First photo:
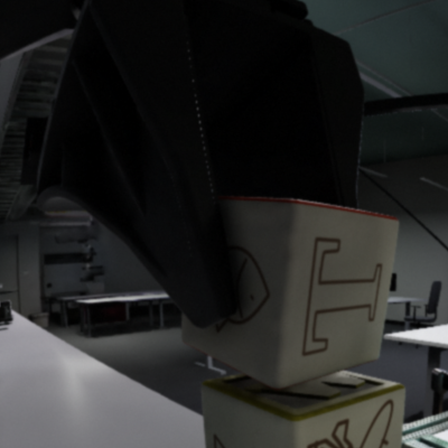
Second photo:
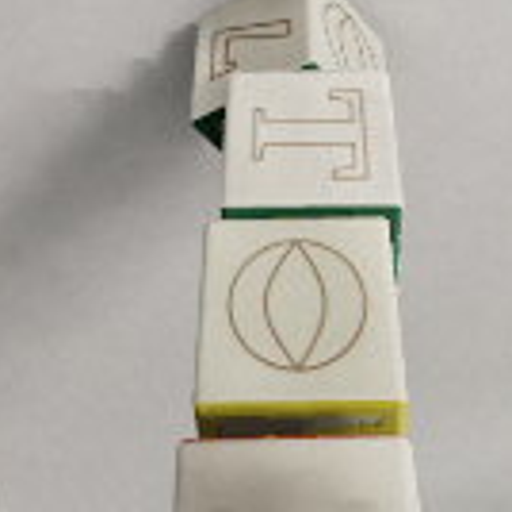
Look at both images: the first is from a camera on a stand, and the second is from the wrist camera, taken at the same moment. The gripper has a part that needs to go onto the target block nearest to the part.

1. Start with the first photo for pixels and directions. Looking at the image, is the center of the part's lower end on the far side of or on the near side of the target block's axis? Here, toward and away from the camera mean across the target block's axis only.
Far side
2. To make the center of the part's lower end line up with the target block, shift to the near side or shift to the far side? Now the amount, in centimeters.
0.59 cm to the near side
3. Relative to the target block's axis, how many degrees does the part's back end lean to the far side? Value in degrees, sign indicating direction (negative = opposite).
-7.6
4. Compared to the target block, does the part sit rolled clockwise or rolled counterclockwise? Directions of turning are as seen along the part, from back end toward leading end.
Counterclockwise
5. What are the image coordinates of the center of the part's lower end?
x=279, y=351
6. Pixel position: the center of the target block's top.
x=302, y=382
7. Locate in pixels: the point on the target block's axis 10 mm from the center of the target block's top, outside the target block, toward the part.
x=302, y=331
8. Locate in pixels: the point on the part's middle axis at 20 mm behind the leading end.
x=289, y=255
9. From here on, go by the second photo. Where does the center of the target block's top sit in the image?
x=301, y=460
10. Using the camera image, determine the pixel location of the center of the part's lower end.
x=304, y=471
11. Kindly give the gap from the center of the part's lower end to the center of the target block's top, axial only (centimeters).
0.50
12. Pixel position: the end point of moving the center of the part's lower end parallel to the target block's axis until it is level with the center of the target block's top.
x=303, y=433
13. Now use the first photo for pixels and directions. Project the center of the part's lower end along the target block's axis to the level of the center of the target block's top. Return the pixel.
x=279, y=375
